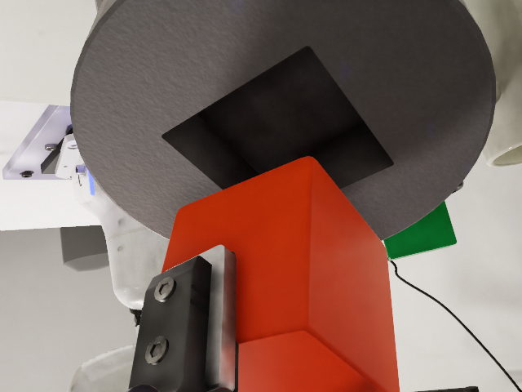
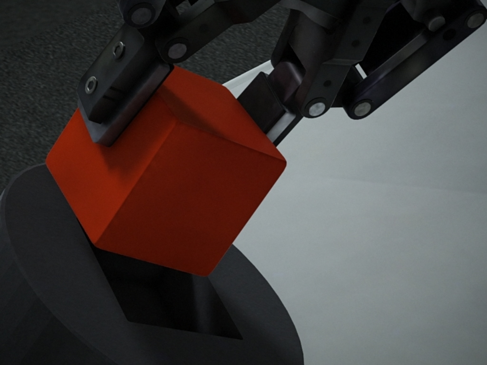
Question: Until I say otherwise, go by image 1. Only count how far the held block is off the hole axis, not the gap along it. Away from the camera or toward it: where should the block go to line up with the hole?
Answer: Toward it

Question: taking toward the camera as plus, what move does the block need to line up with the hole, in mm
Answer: +21.9 mm

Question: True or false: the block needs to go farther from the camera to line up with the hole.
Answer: False

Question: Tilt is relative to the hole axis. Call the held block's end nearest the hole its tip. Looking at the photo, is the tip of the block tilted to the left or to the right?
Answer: To the right.

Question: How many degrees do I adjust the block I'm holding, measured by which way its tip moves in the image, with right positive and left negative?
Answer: -5°

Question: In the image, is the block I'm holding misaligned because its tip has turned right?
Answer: Yes
